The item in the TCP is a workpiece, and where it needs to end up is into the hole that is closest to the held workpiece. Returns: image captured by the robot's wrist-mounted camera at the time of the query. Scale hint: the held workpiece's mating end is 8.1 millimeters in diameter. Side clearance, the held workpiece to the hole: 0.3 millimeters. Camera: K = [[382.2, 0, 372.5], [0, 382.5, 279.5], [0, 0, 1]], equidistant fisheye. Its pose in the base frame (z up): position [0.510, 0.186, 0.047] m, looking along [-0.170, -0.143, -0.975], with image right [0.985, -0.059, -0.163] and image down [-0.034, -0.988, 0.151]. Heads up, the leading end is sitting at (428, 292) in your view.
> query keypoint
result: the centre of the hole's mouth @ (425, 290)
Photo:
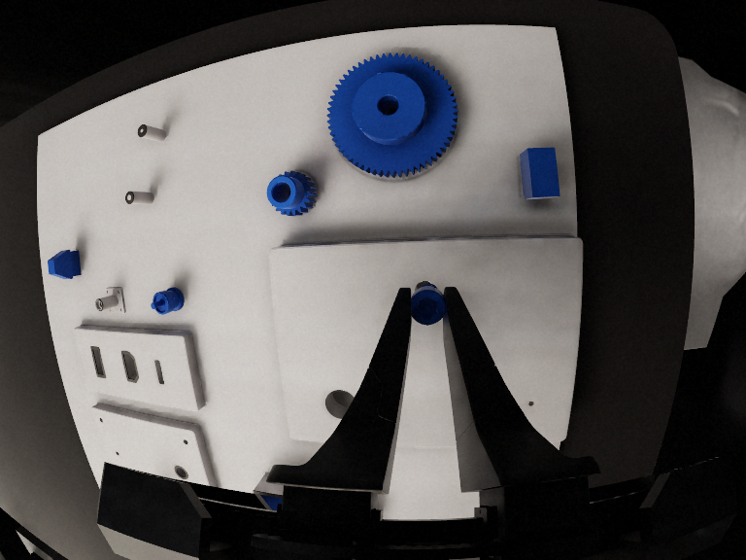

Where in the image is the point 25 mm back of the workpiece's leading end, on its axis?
(427, 305)
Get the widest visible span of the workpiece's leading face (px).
20 px
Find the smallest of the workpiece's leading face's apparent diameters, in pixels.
19 px
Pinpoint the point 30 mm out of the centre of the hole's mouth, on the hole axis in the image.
(422, 304)
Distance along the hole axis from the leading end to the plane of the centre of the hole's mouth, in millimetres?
Unclear from nearly end-on: roughly 5 to 23 mm. A look from the side would help.
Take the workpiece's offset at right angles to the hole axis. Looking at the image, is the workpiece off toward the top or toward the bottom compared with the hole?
It's off toward the top of the image.
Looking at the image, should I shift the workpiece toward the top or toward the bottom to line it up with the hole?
Shift it toward the bottom of the image.
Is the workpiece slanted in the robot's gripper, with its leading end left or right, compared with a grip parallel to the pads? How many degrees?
Right, 5 deg
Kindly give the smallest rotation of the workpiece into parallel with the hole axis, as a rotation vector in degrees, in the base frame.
[0, 0, 0]
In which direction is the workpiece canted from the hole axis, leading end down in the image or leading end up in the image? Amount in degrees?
0 deg
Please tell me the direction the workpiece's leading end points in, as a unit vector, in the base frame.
[0.00, 0.01, -1.00]
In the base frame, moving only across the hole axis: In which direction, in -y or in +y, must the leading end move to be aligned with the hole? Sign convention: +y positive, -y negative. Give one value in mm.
-1.5
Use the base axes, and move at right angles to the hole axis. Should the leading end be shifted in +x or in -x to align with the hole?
-x
